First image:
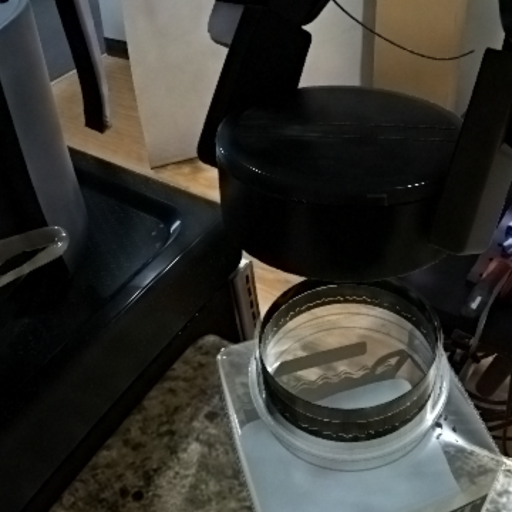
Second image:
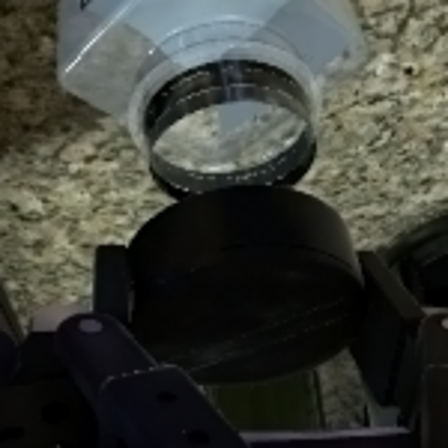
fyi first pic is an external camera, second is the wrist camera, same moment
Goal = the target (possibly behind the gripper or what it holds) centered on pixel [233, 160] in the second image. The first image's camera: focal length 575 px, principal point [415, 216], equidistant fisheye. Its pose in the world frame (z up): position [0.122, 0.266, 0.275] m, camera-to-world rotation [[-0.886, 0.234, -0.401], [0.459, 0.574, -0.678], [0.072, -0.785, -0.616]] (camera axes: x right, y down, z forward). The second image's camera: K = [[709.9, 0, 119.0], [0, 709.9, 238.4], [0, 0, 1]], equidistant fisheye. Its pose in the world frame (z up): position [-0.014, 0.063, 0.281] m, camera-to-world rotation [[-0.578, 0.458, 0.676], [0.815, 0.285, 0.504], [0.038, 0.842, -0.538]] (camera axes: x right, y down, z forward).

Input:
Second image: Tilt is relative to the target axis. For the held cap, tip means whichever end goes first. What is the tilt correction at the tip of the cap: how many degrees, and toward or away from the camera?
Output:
6.8° toward the camera
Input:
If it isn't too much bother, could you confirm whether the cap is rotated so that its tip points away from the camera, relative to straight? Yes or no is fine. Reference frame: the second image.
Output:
Yes
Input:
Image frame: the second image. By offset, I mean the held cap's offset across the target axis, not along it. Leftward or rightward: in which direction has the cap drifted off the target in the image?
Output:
Leftward
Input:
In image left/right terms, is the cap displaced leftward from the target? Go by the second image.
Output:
Yes
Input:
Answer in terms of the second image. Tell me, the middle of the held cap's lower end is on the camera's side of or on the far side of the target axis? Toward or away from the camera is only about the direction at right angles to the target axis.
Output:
Camera's side
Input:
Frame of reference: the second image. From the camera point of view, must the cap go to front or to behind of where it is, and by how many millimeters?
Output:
To behind, 6.1 mm
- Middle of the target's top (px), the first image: [348, 333]
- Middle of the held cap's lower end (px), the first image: [344, 206]
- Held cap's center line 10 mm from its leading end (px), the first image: [346, 166]
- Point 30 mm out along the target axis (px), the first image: [347, 244]
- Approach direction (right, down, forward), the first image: [-0.07, 0.78, 0.62]
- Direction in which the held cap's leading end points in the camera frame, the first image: [-0.10, 0.85, 0.52]
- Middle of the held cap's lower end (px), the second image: [238, 262]
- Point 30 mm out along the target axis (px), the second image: [249, 255]
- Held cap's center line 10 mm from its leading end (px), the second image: [243, 297]
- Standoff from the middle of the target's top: 35.2 mm
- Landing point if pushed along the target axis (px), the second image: [221, 147]
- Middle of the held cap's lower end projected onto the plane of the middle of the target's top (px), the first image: [345, 313]
